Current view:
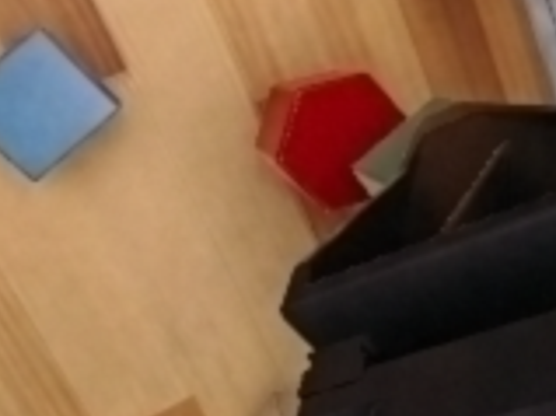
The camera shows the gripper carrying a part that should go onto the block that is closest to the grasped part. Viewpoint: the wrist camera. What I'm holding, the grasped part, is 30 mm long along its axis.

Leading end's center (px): (420, 173)
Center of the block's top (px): (347, 143)
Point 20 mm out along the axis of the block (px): (368, 150)

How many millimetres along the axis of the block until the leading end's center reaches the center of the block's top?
Hard to tell at this size: about 26 to 47 mm. A closer look would settle it.
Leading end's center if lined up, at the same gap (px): (384, 157)
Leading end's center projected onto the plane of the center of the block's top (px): (379, 157)

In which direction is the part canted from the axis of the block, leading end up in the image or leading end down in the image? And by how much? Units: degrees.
Unclear from this view: somewhere between 10° up and 18° down. I'd look again from closer, or from another side.

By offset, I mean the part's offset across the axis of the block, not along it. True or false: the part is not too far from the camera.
False

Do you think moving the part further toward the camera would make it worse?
No

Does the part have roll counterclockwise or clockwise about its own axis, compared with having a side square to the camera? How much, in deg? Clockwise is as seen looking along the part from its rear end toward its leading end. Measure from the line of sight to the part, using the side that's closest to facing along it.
Clockwise, 30°

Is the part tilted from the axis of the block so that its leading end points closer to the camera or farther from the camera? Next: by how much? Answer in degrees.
Unclear from this view: somewhere between 35° closer and 7° closer. I'd look again from closer, or from another side.
